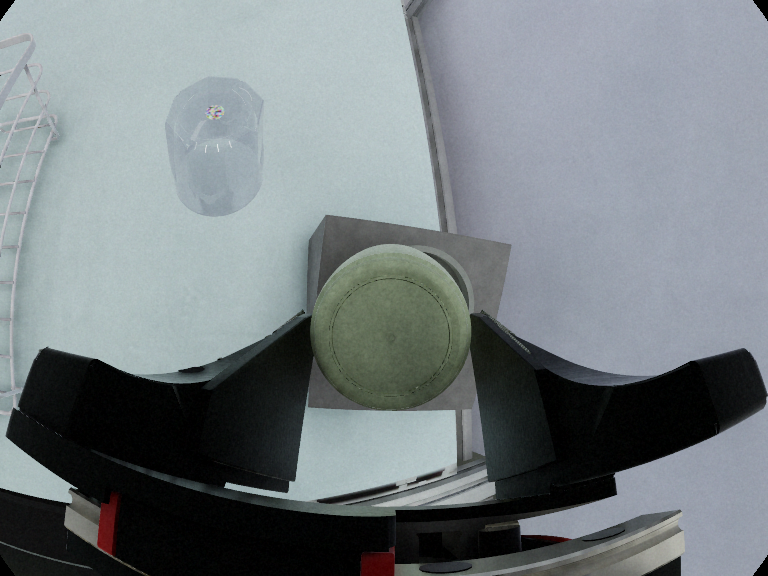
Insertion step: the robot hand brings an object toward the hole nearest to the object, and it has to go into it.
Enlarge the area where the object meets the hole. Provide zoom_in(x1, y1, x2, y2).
zoom_in(190, 180, 520, 510)
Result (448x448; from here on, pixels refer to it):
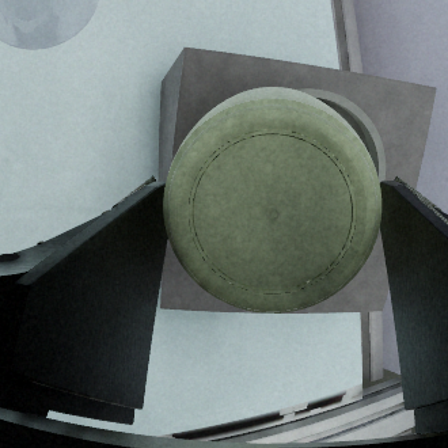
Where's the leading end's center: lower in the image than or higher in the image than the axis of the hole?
higher
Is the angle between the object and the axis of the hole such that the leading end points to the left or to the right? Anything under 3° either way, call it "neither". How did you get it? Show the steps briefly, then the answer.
Leading end at [272, 174]
50 mm back along its center line: [272, 189]
If it were straight, that would be at [301, 214]
The difference has a component of 27.9 px to the left
At about 2.73 px/mm, that's 27.9 / 2.73 = 10.2 mm
Its back end leans asin(10.2 / 50) = 12° that way, so its leading end points to the right
=> right
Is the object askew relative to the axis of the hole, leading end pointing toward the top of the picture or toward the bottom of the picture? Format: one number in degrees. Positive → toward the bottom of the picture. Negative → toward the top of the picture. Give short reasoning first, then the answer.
Leading end at [272, 174]
50 mm back along its center line: [272, 189]
If it were straight, that would be at [301, 214]
The difference has a component of 25.0 px toward the top of the picture
At about 2.62 px/mm, that's 25.0 / 2.62 = 9.5 mm
Its back end leans asin(9.5 / 50) = 11° that way, so its leading end points toward the bottom of the picture
=> 11
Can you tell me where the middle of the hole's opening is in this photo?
[304, 178]
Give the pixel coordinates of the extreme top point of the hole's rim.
[306, 97]
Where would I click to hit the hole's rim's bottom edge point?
[302, 252]
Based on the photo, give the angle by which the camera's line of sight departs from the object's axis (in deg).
6
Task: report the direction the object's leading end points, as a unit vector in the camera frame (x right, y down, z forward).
[0.02, -0.04, 1.00]
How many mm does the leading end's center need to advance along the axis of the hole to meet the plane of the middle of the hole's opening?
11.9 mm
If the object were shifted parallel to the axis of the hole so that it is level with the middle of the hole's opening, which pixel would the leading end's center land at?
[267, 168]
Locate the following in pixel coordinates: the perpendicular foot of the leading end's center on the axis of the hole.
[311, 186]
